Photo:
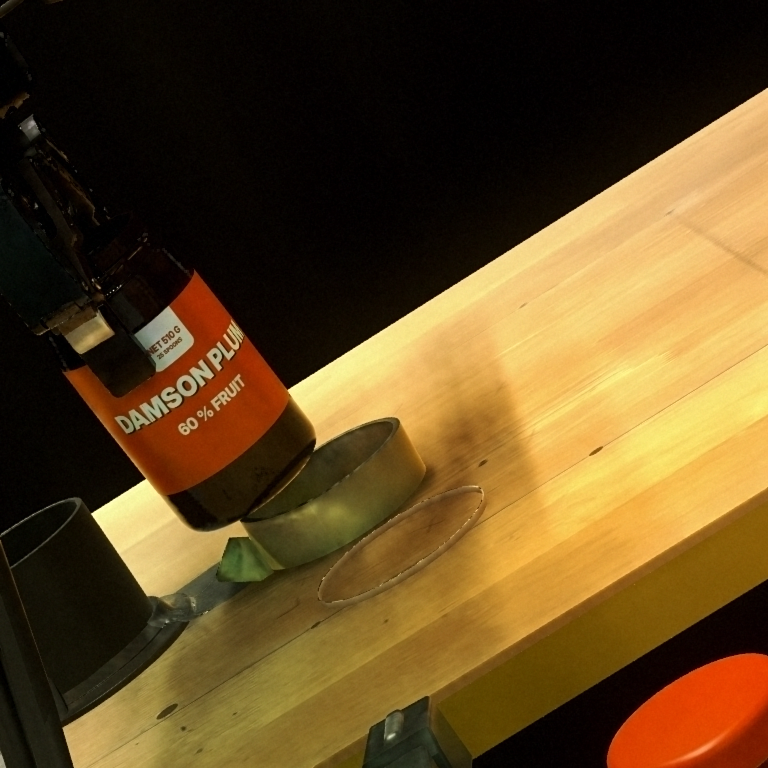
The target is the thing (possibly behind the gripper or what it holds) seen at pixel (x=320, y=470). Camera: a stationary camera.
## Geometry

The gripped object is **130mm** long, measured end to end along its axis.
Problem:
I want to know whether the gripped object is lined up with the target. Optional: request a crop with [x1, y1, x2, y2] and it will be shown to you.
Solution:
[30, 200, 470, 640]
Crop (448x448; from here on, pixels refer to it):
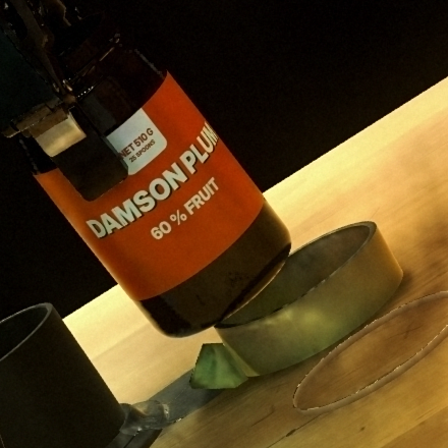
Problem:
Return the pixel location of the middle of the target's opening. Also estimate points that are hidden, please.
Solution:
[295, 275]
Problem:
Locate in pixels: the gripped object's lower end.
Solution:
[231, 291]
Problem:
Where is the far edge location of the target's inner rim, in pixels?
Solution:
[284, 260]
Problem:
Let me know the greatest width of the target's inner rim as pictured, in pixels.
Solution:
176 px
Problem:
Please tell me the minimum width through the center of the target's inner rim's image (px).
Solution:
38 px
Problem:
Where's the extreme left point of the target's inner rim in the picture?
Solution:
[221, 325]
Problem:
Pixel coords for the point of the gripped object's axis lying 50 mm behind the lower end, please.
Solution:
[162, 202]
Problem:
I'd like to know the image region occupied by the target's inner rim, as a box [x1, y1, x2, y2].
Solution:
[222, 225, 370, 327]
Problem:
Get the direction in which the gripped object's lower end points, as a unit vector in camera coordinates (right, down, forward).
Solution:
[0.57, 0.77, 0.28]
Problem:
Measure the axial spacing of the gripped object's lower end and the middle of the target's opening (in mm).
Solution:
6.2 mm
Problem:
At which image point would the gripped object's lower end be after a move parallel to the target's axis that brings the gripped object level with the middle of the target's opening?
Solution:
[239, 302]
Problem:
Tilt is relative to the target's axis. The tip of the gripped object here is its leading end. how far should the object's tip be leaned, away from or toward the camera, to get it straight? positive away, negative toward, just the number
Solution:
-4.6°
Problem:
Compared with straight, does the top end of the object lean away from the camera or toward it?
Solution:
toward
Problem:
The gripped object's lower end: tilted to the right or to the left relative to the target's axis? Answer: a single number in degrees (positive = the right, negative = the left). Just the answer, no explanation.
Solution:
3.9
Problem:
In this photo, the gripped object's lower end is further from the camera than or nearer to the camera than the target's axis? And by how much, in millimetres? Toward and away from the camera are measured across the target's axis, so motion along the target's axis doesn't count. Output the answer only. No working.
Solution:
further, 17.2 mm
